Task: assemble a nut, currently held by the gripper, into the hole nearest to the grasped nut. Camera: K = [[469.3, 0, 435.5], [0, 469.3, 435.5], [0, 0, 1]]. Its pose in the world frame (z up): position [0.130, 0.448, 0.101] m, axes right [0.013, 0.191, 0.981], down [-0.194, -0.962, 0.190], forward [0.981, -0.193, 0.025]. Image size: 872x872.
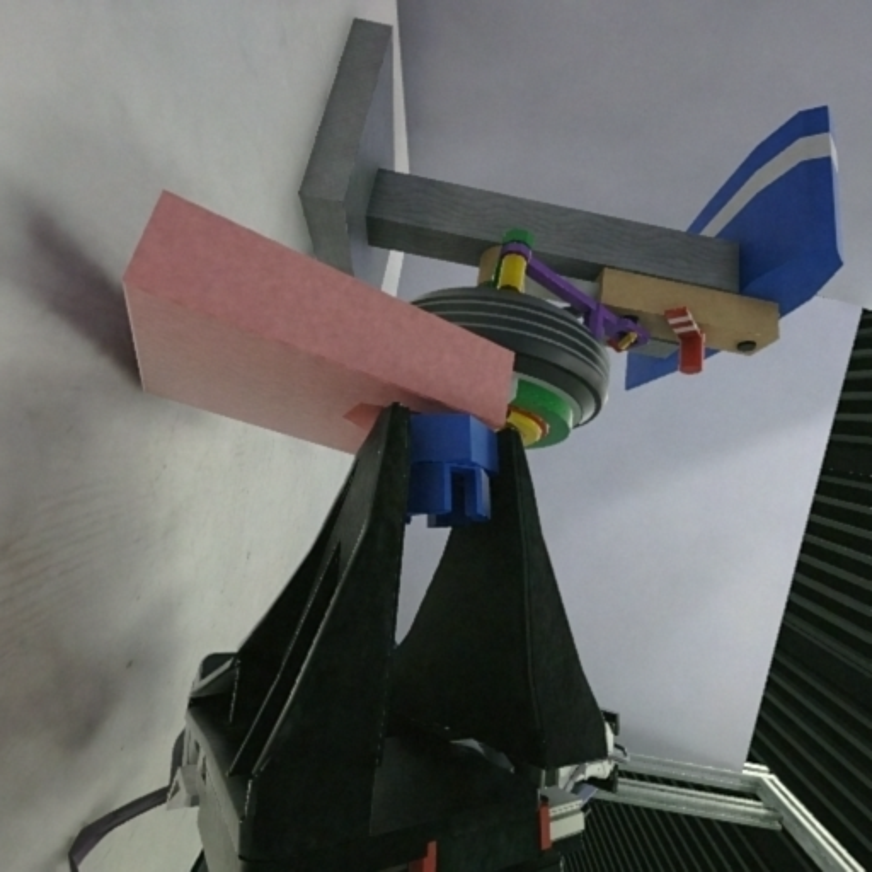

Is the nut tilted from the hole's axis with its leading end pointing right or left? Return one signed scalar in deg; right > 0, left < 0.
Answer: -10.4
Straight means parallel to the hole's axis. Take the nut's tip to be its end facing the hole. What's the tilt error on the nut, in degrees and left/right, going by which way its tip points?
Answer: 10.4° left
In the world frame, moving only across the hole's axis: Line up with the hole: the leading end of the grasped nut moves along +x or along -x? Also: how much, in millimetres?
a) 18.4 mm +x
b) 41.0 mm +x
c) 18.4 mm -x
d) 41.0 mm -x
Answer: a
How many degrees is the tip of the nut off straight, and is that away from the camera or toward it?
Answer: 2.3°, away from the camera
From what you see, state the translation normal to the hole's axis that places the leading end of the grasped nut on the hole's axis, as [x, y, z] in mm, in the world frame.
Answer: [18.4, -10.3, -13.0]
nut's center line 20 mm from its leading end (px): [437, 505]
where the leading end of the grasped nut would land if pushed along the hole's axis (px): [440, 409]
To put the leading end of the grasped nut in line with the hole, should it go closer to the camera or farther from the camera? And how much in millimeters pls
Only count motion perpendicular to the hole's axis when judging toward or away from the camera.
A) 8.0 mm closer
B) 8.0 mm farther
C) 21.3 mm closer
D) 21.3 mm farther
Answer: D
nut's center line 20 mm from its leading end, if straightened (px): [423, 504]
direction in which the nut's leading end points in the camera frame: [-0.01, -0.94, 0.33]
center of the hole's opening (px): [395, 425]
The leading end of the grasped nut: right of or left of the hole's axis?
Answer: right
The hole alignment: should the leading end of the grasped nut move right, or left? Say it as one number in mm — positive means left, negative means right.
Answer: +12.5
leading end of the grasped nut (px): [436, 433]
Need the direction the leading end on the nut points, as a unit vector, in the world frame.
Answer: [0.51, 0.84, -0.18]
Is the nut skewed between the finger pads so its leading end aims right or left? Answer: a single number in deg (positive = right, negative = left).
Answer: -0.4
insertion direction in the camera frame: [0.17, -0.93, 0.31]
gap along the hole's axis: 7.1 mm
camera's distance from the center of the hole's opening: 15.2 cm
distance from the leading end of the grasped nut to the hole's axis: 24.7 mm
